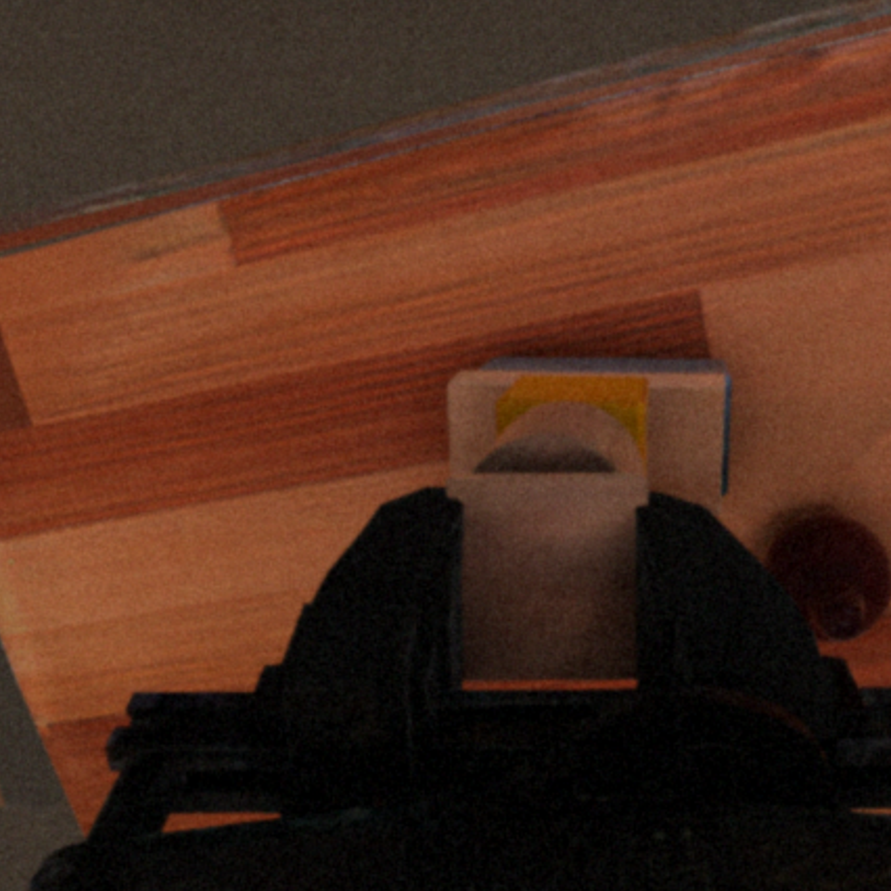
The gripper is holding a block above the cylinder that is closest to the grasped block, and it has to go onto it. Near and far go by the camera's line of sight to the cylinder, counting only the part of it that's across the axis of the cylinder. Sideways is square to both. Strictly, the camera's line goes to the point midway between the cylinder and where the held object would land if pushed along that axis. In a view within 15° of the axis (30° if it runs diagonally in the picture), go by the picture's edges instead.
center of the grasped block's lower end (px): (546, 566)
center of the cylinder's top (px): (546, 523)
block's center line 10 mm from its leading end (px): (547, 575)
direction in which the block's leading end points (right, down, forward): [0.01, -0.09, 1.00]
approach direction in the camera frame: [0.16, -0.29, 0.94]
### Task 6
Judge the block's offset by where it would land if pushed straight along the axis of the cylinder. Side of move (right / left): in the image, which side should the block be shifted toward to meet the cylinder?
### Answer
Left
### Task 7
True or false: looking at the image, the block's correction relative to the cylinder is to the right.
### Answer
False
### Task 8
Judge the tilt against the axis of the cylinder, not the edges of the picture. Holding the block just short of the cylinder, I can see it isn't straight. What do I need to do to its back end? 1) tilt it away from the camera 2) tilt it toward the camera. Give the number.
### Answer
1
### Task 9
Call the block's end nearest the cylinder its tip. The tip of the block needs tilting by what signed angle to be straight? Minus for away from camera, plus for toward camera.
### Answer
+14°
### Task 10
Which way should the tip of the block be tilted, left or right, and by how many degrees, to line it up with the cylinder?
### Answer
Right, 4 degrees
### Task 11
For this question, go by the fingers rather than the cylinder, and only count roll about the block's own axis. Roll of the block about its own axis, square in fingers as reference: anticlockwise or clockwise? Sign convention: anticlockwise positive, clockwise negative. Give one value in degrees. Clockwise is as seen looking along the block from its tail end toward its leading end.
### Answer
0
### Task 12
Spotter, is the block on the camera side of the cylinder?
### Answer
No
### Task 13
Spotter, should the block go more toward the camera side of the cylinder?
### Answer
Yes
